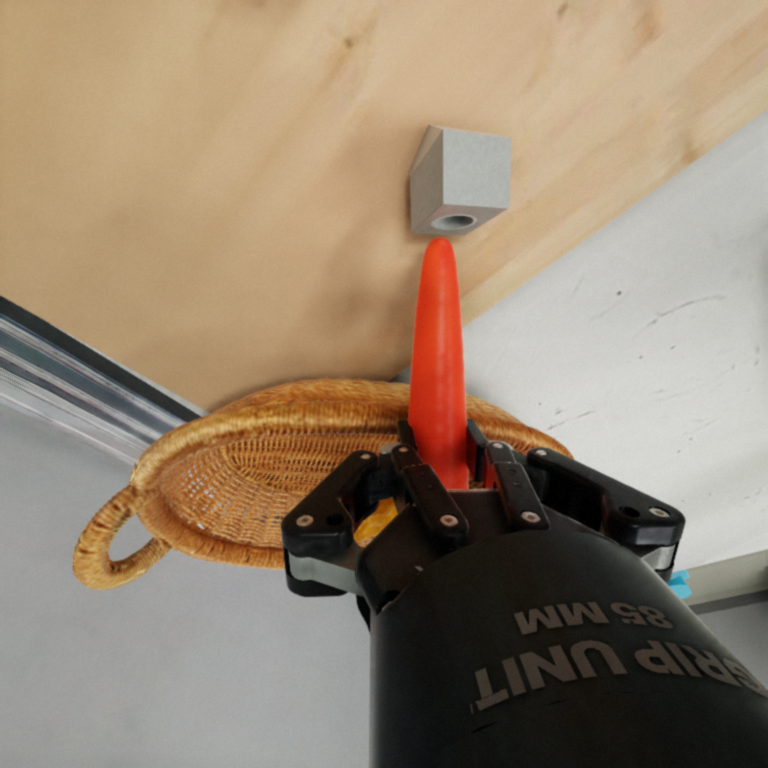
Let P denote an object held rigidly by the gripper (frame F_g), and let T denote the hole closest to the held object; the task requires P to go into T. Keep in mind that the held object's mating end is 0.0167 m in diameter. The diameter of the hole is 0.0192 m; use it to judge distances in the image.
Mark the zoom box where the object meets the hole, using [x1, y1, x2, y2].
[360, 190, 560, 390]
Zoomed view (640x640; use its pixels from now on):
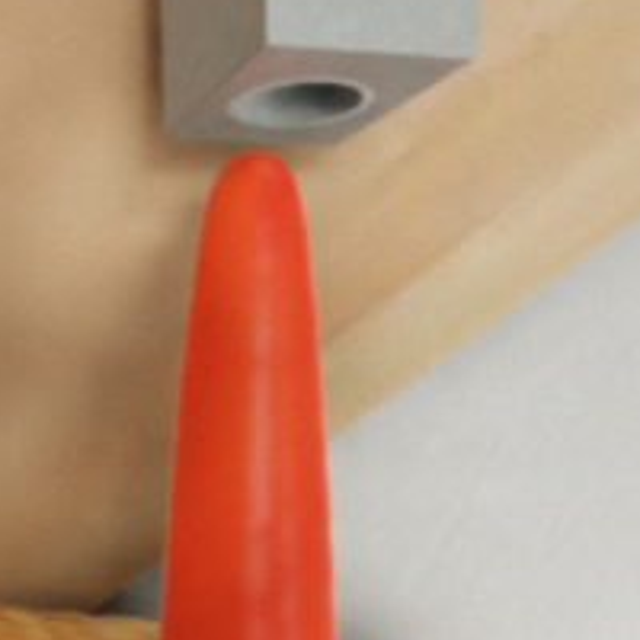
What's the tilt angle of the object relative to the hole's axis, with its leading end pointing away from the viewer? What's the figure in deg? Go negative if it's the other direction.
-7
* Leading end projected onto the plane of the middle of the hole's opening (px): [253, 113]
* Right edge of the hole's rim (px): [362, 98]
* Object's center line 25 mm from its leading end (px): [255, 312]
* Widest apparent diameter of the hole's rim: 125 px
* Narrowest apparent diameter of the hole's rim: 39 px
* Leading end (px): [253, 151]
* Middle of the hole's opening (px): [300, 104]
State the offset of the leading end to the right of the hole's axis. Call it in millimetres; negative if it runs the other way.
-7.3
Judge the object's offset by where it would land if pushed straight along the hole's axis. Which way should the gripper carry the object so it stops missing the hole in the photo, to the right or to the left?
It should carry it to the right.
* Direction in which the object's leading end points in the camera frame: [-0.05, -0.96, -0.26]
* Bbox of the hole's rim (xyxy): [238, 82, 362, 123]
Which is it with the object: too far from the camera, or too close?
Too far from the camera, 2.5 mm.
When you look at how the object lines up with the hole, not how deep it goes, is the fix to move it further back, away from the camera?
No
